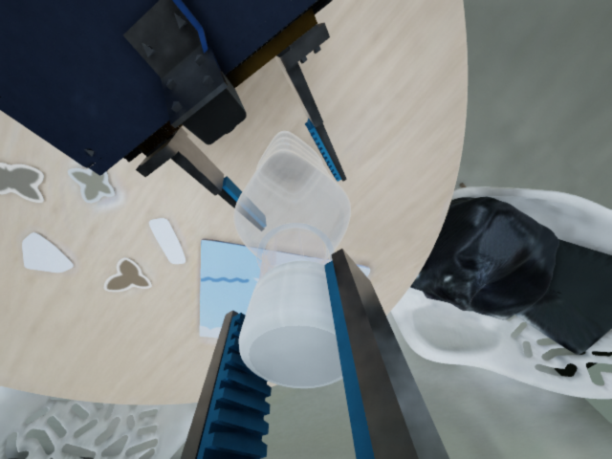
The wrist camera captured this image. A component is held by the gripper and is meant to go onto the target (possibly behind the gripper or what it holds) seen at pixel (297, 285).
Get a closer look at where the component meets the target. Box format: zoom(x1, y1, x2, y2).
zoom(210, 240, 400, 430)
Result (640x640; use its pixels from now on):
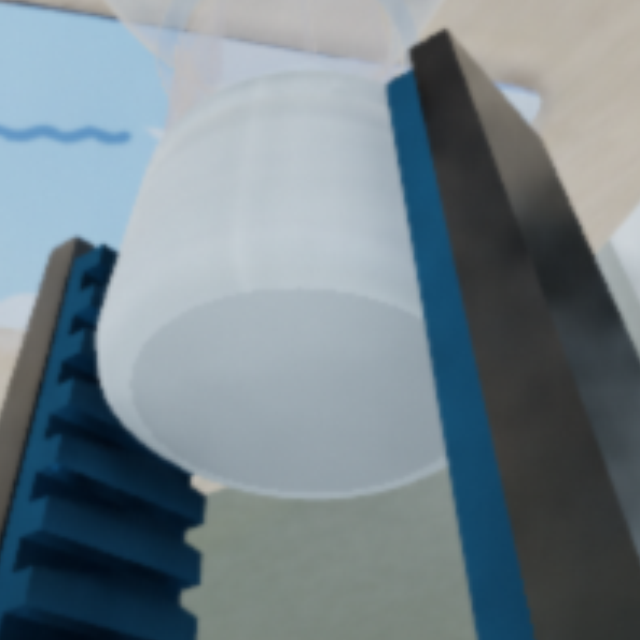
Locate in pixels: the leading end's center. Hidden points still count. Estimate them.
[314, 187]
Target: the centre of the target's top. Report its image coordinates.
[293, 154]
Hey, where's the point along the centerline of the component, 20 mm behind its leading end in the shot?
[304, 379]
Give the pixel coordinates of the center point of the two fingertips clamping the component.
[286, 205]
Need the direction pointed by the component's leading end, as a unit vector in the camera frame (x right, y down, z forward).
[0.03, -0.48, 0.88]
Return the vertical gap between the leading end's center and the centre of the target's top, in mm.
5 mm
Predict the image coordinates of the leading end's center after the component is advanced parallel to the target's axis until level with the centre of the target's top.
[310, 152]
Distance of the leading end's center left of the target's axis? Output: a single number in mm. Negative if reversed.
-2
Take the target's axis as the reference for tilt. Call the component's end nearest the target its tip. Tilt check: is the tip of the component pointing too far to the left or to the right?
right
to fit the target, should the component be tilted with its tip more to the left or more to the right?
left
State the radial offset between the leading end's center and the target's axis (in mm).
2 mm
